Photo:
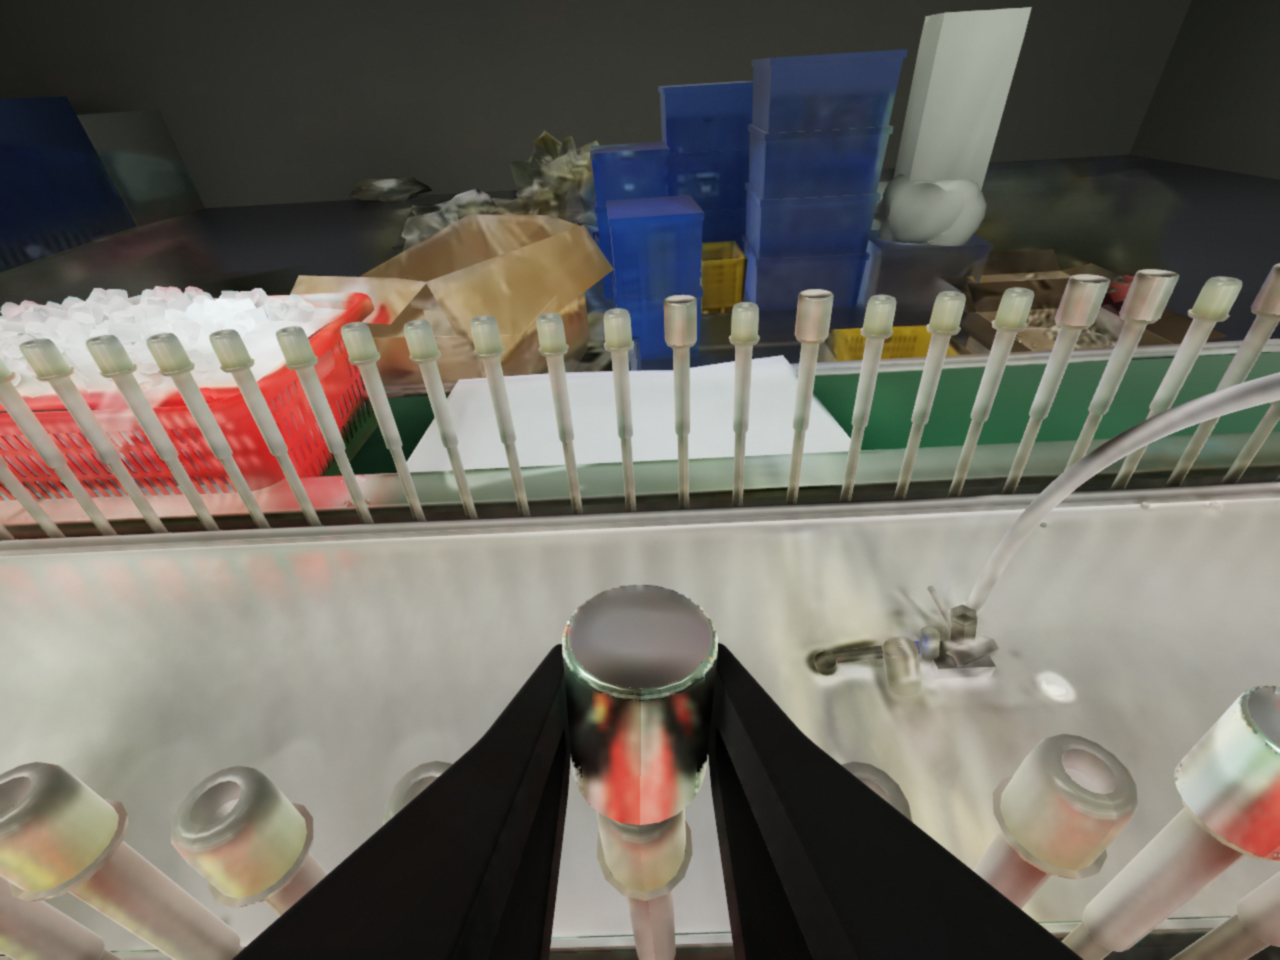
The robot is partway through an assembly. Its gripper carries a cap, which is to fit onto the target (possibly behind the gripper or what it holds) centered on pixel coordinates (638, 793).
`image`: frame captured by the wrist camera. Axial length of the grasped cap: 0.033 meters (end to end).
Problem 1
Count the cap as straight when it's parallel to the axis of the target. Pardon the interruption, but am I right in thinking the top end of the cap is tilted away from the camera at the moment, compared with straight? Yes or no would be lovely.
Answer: Yes
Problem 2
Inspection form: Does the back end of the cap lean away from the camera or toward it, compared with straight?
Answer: The back end leans 7° away from the camera.
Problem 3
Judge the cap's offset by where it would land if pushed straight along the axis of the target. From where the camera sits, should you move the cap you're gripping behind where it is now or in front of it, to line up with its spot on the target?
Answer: Behind
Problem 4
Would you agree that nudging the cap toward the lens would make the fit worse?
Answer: Yes
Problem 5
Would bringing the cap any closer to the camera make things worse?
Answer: Yes
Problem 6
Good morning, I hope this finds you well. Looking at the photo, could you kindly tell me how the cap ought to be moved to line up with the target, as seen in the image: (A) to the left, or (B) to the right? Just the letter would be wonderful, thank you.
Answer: A
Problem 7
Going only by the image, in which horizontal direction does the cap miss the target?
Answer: Rightward
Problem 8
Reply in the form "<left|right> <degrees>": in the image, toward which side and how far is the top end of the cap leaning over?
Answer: right 4
